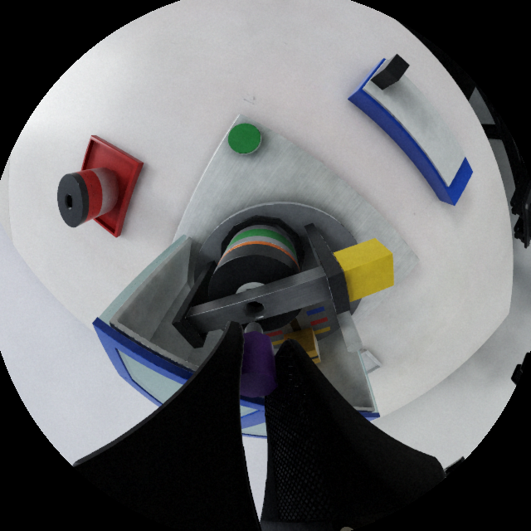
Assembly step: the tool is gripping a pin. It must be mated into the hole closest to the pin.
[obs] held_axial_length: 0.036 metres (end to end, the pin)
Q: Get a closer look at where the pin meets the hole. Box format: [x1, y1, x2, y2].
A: [210, 290, 310, 390]
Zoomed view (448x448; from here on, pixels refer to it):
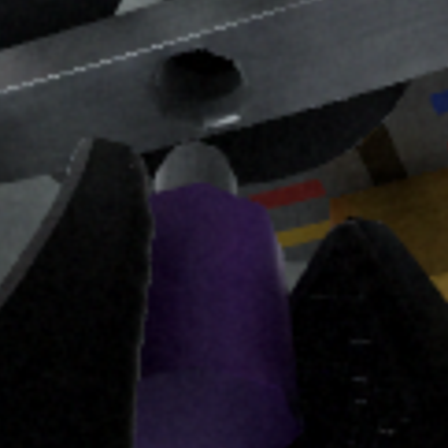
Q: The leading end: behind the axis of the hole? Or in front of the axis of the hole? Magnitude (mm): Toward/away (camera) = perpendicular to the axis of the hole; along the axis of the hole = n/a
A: 7.2 mm behind
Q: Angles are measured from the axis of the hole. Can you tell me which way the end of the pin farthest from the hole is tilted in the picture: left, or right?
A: Right
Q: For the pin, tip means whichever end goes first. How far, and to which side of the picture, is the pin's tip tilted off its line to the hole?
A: 4° to the left
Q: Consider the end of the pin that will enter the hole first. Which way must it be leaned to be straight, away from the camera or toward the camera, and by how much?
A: Toward the camera, 10°
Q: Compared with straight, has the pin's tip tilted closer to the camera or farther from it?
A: Farther from the camera.
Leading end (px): (195, 161)
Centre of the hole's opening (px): (199, 90)
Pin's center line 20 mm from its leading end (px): (194, 291)
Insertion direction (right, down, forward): [0.05, -0.48, 0.88]
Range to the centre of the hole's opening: 9.4 cm
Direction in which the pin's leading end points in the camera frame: [-0.04, -0.33, 0.94]
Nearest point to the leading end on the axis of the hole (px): (196, 114)
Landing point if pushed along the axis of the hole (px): (198, 136)
